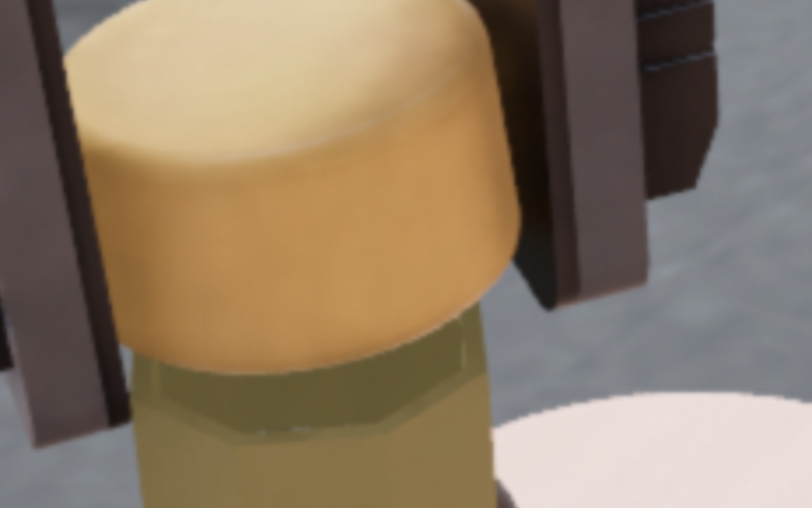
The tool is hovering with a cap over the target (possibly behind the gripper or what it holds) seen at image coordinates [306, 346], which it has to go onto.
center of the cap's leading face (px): (300, 261)
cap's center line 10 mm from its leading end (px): (278, 135)
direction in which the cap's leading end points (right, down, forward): [0.15, 0.87, 0.46]
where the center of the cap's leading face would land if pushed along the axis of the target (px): (303, 290)

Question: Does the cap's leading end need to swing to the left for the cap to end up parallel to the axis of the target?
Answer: yes

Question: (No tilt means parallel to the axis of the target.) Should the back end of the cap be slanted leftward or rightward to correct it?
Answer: It should be slanted rightward.

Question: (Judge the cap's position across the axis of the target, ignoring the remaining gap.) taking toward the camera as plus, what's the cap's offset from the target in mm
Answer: -7.8 mm

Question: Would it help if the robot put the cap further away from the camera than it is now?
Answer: No
